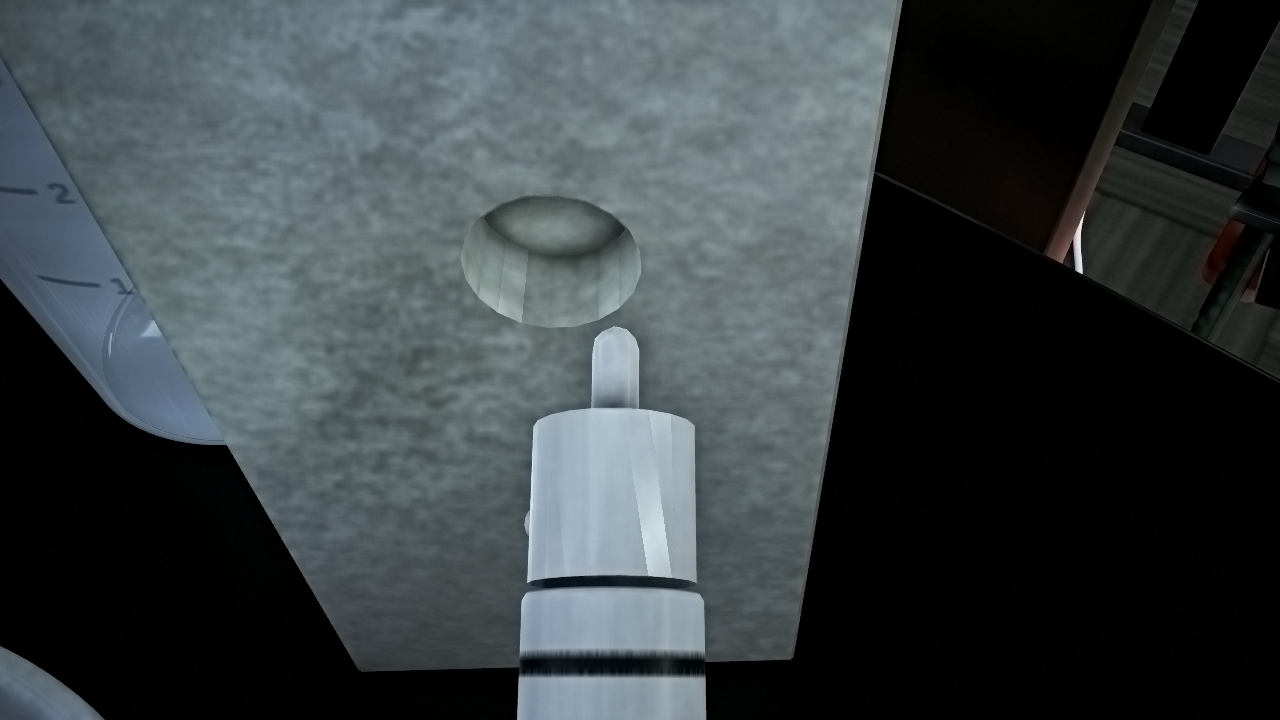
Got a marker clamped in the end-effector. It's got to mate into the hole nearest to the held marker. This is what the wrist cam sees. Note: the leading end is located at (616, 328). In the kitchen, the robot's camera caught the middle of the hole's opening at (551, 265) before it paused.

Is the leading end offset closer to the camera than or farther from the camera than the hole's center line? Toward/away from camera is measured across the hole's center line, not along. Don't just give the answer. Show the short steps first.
Leading end at (616, 328), hole at (551, 265)
Gap along the axis ≈ 16.5 mm
Pushed straight in, it lands at (617, 182)
Its miss has a component of 86.5 px closer to the camera
Scale that way ≈ 9.02 px/mm
Offset = 86.5 / 9.02 = 9.6 mm
Answer: Closer
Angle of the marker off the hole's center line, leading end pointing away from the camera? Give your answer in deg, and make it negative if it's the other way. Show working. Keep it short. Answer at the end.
If it were straight, the marker would be seen about 46° from end-on
It's seen about 70° from end-on
Its tail end leans 70 - 46 = 24° farther from the camera, so its leading end points closer to the camera
Answer: -24
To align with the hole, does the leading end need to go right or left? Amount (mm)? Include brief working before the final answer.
Leading end at (616, 328), hole at (551, 265)
Gap along the axis ≈ 16.5 mm
Pushed straight in, it lands at (617, 182)
Its miss has a component of 61.7 px right
Scale that way ≈ 11.75 px/mm
Offset = 61.7 / 11.75 = 5.3 mm
Answer: 5.3 mm left
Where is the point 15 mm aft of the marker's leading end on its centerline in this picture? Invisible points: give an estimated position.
(613, 542)
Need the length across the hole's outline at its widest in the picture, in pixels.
180
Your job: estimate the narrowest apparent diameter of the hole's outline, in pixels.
132
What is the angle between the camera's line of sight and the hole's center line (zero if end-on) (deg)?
43
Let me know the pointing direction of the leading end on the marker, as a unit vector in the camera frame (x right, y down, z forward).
[0.00, -0.95, 0.31]
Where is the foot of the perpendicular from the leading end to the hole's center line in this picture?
(541, 410)
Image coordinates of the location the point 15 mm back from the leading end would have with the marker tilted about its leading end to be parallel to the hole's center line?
(614, 507)
